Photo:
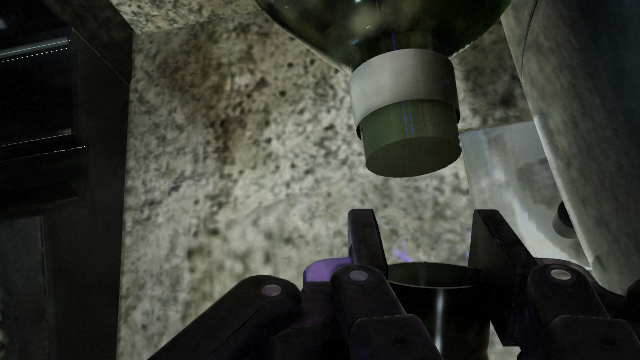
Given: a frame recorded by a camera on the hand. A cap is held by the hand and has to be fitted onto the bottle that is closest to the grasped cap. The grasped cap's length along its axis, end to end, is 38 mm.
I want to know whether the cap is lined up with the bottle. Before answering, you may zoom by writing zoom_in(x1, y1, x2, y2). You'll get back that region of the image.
zoom_in(280, 60, 580, 360)
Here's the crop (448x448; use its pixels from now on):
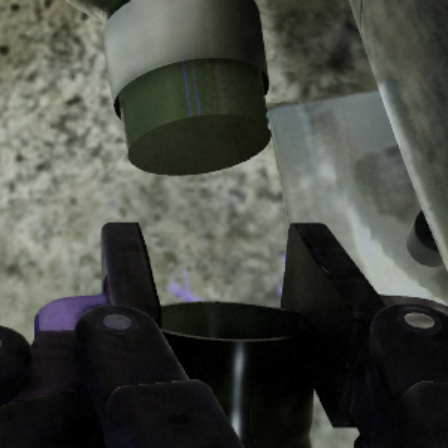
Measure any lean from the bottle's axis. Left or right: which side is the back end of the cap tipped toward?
Left
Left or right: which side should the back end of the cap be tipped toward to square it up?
Right
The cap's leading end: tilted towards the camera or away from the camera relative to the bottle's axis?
Towards
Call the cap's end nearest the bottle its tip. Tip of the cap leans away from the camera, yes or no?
No
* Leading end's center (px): x=225, y=319
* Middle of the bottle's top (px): x=198, y=147
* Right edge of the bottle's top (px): x=272, y=135
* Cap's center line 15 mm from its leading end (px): x=223, y=402
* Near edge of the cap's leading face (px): x=220, y=340
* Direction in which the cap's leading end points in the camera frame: [0.01, -1.00, -0.07]
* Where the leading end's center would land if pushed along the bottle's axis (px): x=197, y=148
